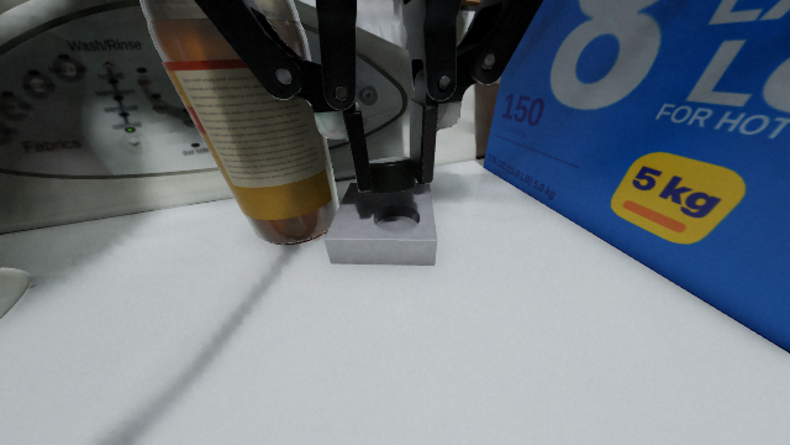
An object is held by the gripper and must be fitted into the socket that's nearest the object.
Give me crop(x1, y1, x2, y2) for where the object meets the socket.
crop(330, 130, 460, 260)
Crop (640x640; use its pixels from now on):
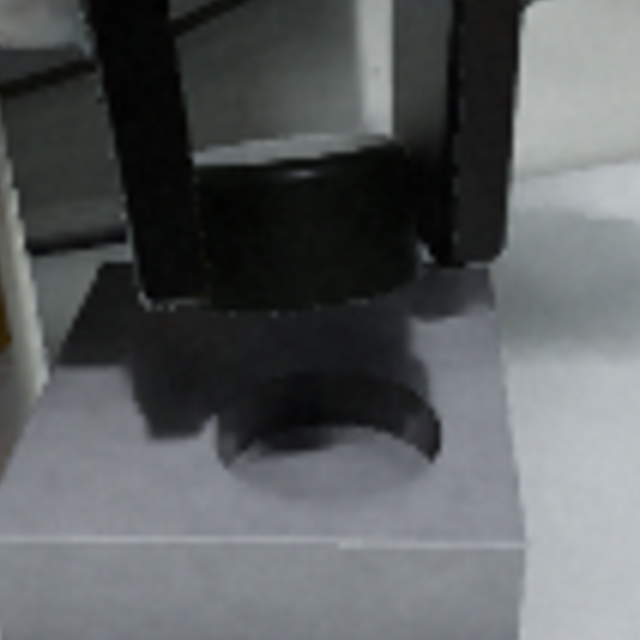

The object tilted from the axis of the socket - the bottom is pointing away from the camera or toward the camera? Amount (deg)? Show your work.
If it were straight, the object would be seen about 62° from end-on
It's seen about 78° from end-on
Its upper end leans 78 - 62 = 16° away from the camera, so its bottom points toward the camera
So: Toward, 16°
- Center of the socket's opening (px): (328, 431)
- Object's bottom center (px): (301, 283)
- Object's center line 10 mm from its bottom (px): (292, 196)
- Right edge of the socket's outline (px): (442, 426)
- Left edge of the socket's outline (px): (214, 435)
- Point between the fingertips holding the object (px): (308, 253)
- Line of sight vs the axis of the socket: 55°
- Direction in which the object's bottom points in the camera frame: [0.10, 0.93, 0.35]
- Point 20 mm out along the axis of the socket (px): (323, 293)
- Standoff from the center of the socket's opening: 22.1 mm
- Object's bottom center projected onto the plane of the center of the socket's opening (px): (308, 436)
